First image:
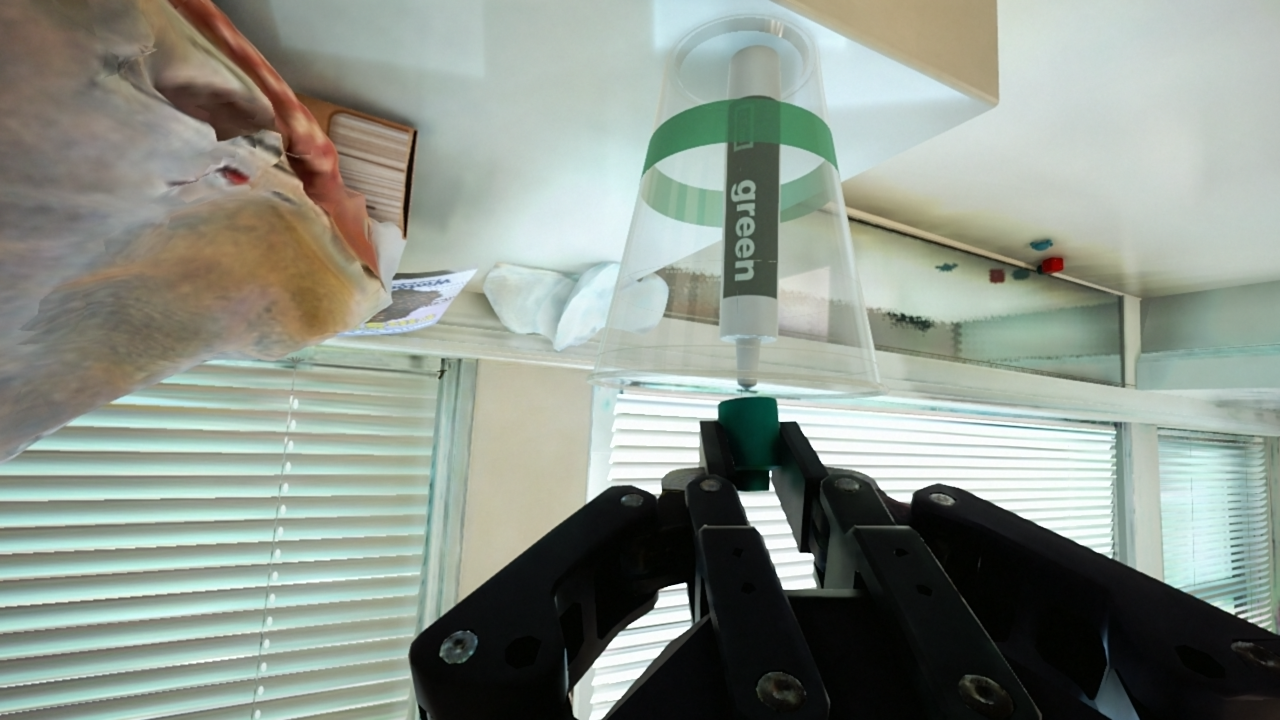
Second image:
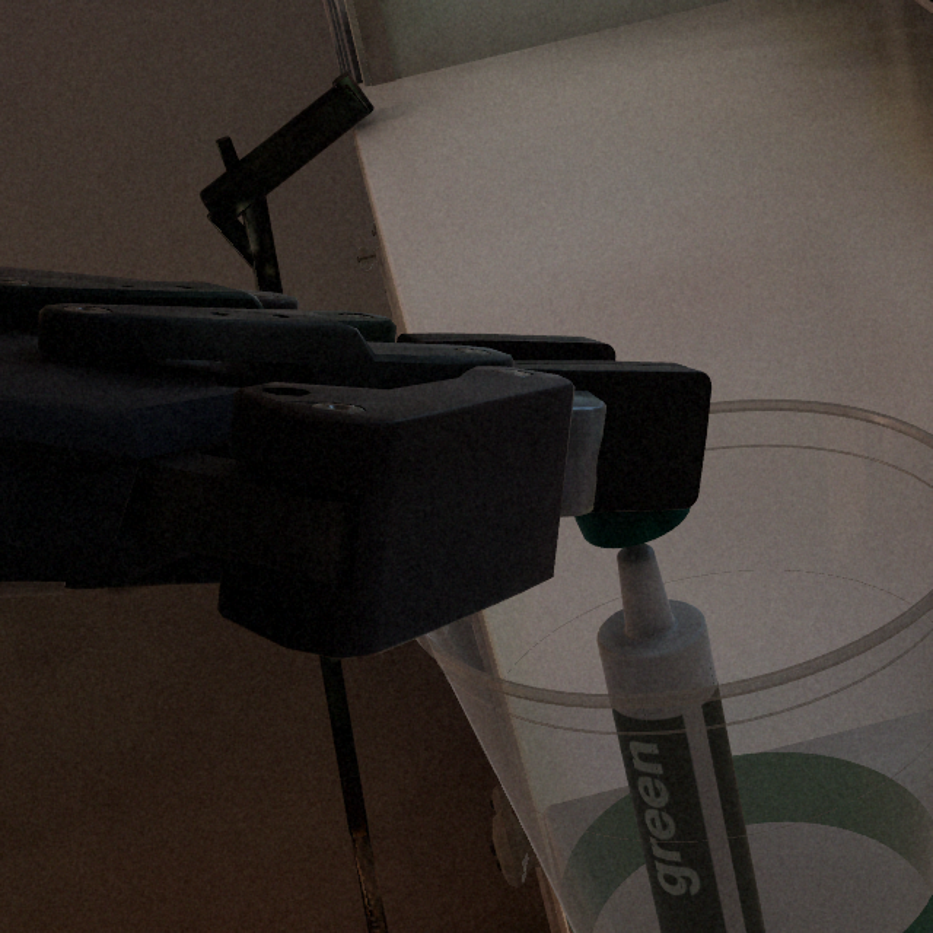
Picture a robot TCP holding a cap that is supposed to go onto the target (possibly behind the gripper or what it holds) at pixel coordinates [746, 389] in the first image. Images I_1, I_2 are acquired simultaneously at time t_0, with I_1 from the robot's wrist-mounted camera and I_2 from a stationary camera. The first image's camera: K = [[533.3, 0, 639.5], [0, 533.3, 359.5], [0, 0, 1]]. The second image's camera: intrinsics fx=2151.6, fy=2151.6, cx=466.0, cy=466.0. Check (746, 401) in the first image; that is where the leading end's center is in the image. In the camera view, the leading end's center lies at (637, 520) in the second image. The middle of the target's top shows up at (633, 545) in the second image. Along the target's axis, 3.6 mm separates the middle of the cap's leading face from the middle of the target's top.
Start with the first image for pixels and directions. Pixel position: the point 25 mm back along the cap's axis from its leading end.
(751, 483)
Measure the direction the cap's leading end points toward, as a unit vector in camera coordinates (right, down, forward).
[0.00, -0.96, 0.27]
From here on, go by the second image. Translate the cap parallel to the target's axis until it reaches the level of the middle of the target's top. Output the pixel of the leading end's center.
(641, 539)
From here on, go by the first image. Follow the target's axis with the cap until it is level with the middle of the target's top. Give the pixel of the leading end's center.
(747, 389)
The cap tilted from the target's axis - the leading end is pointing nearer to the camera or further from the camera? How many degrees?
Further, 8°
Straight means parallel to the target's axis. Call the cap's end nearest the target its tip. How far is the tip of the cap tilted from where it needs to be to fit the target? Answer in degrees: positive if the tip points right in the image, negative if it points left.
-5°
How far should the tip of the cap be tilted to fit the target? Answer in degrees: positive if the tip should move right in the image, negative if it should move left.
+5°
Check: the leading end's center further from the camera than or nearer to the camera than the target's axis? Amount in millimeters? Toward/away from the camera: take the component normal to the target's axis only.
Further, 2 mm
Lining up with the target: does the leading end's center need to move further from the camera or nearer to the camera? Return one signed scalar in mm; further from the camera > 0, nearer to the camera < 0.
-2
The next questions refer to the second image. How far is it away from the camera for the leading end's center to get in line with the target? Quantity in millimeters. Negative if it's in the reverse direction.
-1
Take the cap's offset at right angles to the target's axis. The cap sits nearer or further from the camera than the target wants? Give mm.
Further, 1 mm.
